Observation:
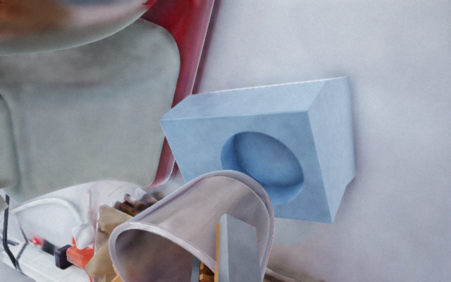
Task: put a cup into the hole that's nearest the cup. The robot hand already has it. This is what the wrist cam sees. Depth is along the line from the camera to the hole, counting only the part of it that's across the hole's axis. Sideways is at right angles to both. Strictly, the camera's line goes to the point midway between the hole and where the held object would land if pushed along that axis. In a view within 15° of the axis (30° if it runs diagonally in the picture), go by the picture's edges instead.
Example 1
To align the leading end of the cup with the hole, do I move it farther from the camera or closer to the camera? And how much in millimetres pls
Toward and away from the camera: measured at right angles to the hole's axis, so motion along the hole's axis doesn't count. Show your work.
Leading end at [239, 198], hole at [260, 169]
Gap along the axis ≈ 33.2 mm
Pushed straight in, it lands at [263, 164]
Its miss has a component of 6.1 px closer to the camera
Scale that way ≈ 1.17 px/mm
Offset = 6.1 / 1.17 = 5.2 mm
=> farther, 5.2 mm

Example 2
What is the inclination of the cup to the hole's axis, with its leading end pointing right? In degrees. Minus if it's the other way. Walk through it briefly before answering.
Leading end at [239, 198]
50 mm back along its center line: [189, 268]
If it were straight, that would be at [191, 270]
The difference has a component of 2.7 px left
At about 2.26 px/mm, that's 2.7 / 2.26 = 1.2 mm
Its tail end leans asin(1.2 / 50) = 1° that way, so its leading end points right
=> 1
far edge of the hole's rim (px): [243, 194]
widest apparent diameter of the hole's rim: 90 px
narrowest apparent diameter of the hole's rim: 64 px
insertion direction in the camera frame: [0.46, -0.52, 0.72]
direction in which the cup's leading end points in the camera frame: [0.48, -0.51, 0.72]
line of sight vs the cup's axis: 50°
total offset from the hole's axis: 5.2 mm
